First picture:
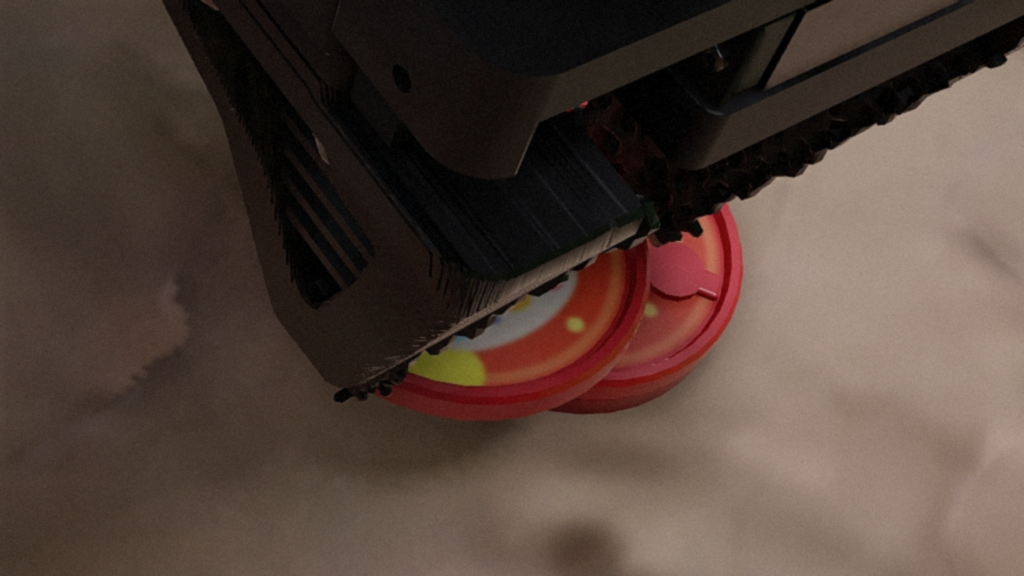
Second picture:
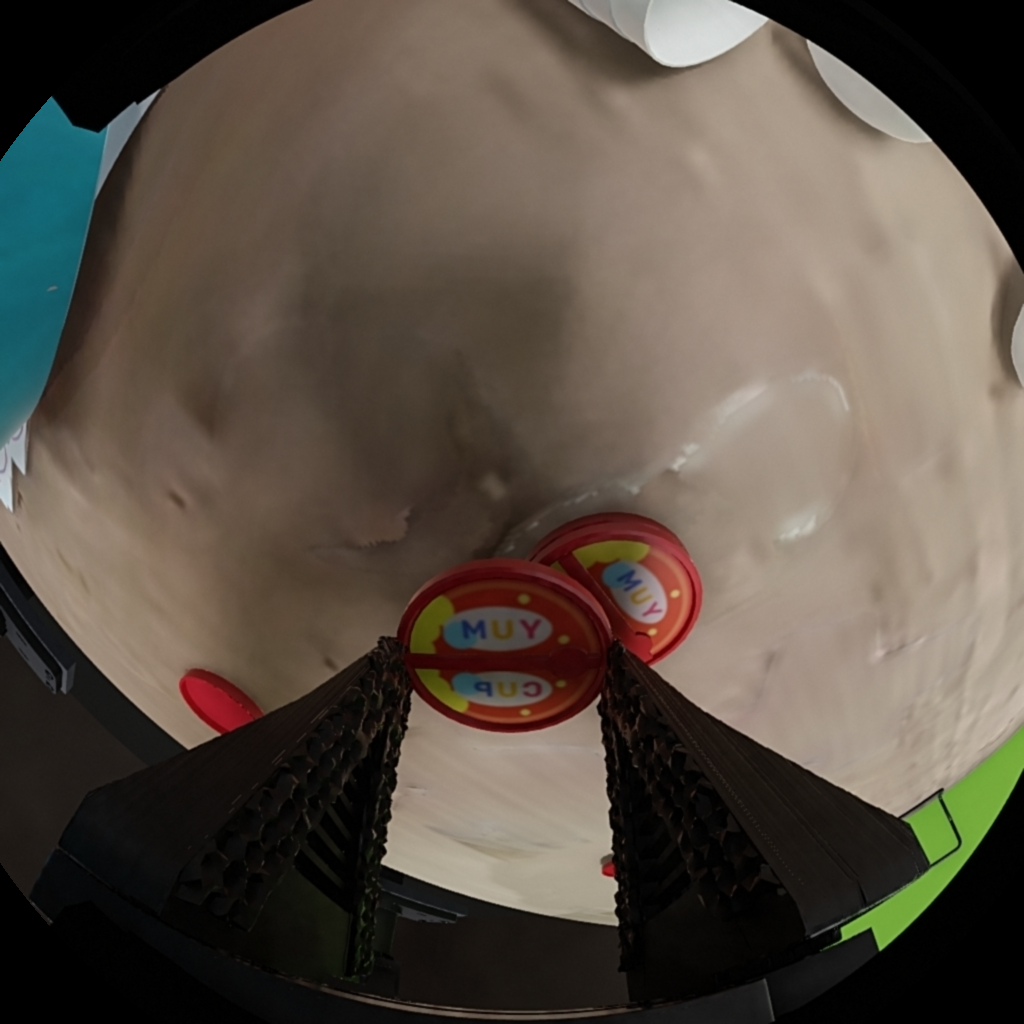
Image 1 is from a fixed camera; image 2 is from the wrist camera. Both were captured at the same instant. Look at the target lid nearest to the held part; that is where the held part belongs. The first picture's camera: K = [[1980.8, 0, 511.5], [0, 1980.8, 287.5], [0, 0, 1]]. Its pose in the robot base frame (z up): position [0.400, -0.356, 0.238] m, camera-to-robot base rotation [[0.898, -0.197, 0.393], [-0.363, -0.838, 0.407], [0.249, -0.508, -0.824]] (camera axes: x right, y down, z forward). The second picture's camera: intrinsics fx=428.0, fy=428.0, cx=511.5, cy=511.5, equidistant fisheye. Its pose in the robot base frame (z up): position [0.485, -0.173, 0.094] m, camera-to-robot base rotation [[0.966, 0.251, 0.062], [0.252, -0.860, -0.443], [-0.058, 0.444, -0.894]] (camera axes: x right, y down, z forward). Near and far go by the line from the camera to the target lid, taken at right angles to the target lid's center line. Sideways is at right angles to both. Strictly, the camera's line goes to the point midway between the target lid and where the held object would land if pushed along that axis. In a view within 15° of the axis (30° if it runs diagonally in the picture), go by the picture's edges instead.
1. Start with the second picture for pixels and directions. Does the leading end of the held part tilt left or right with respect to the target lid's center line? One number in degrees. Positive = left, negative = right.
1
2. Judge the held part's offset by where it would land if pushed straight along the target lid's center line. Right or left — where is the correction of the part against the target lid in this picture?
Right
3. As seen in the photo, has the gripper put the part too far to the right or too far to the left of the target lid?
It has put it too far to the left.
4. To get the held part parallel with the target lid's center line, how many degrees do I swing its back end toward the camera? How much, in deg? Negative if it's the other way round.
-5
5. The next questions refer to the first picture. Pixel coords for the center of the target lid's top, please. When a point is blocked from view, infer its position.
[581, 231]
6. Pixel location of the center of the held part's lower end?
[460, 259]
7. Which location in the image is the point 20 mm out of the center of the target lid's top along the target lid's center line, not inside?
[622, 153]
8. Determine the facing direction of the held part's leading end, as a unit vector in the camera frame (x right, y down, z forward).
[-0.20, 0.58, 0.79]
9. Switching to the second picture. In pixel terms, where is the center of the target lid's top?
[611, 616]
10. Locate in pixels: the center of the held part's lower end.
[504, 652]
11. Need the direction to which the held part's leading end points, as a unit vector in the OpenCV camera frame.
[0.05, -0.36, 0.93]
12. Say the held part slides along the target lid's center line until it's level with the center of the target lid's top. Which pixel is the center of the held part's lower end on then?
[508, 616]
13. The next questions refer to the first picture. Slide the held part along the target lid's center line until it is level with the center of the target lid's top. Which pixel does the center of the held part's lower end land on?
[438, 310]
